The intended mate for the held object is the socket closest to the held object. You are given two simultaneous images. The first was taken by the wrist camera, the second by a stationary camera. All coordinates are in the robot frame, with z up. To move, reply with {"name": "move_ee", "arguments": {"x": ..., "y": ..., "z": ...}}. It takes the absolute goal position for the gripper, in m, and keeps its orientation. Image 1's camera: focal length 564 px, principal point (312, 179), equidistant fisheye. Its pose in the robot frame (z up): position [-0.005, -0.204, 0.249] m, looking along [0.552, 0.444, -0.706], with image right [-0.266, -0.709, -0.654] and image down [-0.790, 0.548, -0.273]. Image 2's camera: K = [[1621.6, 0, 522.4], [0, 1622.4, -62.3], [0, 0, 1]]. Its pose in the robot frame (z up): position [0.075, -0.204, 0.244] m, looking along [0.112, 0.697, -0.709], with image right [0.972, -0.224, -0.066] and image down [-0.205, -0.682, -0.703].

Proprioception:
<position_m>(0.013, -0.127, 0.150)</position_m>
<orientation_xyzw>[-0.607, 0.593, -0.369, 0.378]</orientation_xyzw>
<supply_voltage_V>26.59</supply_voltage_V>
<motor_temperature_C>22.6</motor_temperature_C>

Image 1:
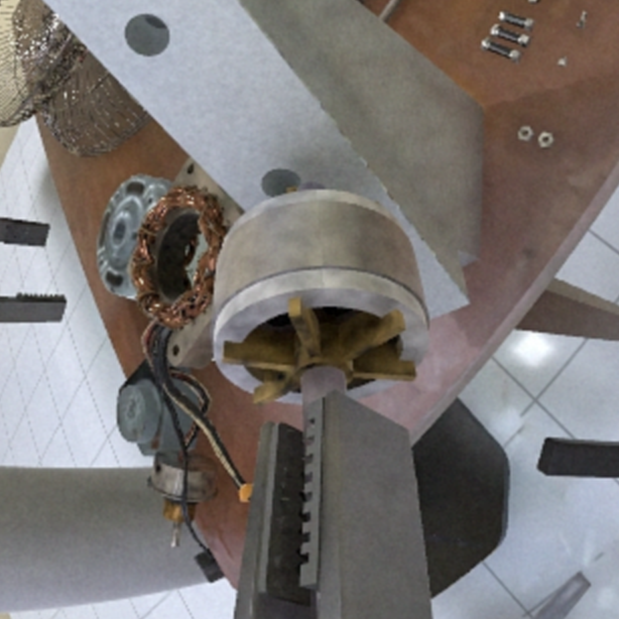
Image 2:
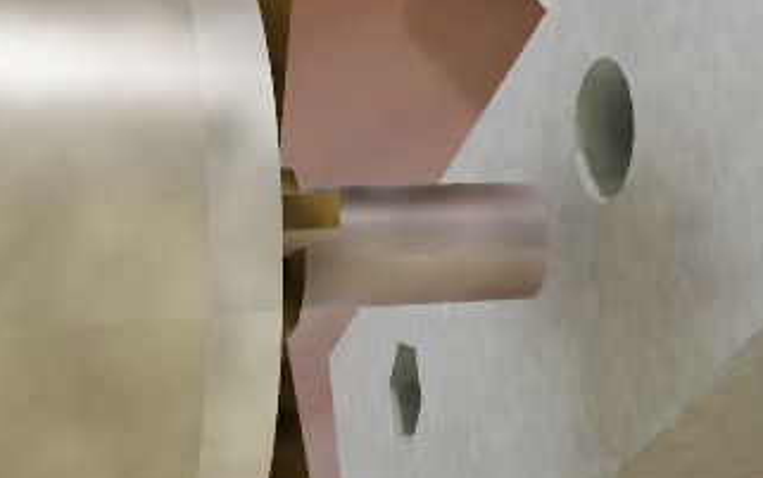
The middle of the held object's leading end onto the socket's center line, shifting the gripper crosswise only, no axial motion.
{"name": "move_ee", "arguments": {"x": 0.015, "y": -0.118, "z": 0.154}}
